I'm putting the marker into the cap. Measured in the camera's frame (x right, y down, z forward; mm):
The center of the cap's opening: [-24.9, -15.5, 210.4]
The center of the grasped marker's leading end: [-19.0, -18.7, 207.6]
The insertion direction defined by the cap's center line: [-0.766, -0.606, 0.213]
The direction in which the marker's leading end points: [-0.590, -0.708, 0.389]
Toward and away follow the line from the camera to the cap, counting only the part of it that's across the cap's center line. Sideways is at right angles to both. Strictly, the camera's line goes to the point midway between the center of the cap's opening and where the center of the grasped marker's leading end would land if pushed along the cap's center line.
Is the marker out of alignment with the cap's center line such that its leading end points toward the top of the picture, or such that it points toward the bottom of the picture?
up

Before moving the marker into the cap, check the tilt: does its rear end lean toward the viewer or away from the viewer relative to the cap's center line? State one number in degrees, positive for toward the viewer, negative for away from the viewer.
11

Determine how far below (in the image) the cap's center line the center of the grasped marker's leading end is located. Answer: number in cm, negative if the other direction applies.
-0.62

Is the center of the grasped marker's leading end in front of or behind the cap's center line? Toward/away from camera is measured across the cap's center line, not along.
in front
